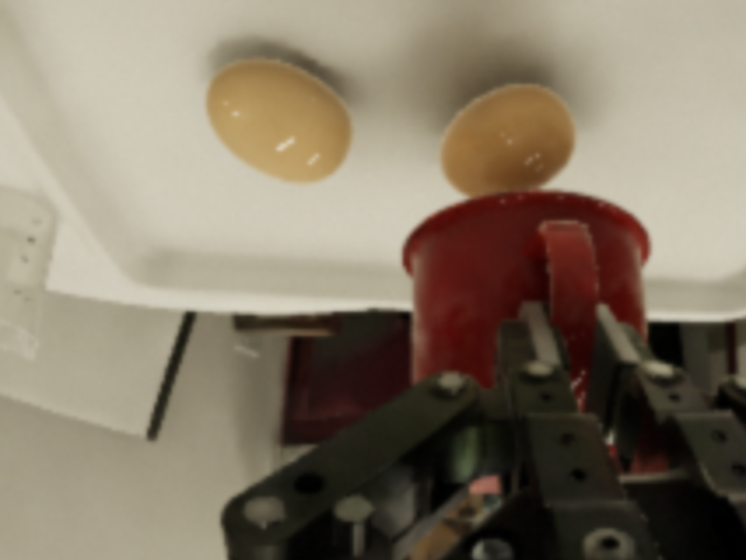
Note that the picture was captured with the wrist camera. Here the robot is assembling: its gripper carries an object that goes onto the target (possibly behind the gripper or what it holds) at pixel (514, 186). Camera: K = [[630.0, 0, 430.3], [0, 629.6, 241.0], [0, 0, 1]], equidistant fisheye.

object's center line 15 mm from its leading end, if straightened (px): [527, 290]
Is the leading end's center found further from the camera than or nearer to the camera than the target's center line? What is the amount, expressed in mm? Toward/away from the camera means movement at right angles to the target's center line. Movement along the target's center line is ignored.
Hard to tell from this view: somewhere between 7.0 mm nearer and 4.0 mm further. A closer look or another angle would help.
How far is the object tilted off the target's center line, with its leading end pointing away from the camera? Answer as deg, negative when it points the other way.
1
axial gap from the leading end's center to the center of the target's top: 28.6 mm
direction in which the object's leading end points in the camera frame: [0.02, -0.88, 0.48]
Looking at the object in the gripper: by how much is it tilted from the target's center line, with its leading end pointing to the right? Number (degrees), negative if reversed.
0
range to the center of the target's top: 24.8 cm
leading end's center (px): [525, 253]
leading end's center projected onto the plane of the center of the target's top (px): [521, 188]
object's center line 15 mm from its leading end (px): [527, 290]
